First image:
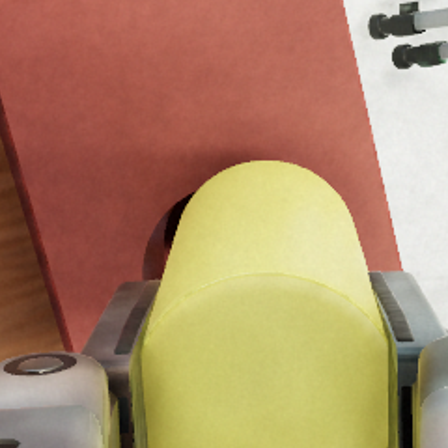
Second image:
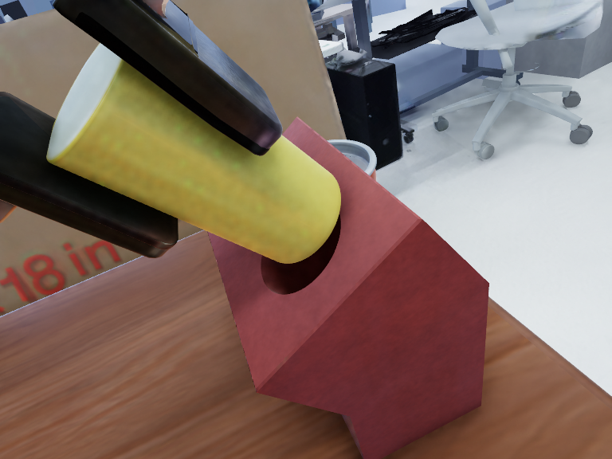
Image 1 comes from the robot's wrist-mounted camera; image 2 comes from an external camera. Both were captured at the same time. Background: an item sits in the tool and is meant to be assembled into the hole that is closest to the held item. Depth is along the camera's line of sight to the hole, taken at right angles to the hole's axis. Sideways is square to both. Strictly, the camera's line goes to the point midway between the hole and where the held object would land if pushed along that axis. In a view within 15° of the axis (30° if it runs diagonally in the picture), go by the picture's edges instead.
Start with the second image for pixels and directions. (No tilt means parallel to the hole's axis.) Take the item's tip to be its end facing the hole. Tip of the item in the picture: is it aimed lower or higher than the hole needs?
higher

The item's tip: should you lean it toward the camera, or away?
toward

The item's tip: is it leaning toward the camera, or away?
away

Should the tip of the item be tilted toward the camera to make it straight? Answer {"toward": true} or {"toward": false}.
{"toward": true}

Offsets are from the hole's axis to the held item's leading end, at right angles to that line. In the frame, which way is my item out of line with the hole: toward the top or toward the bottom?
top

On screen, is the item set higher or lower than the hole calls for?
higher

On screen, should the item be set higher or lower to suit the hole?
lower
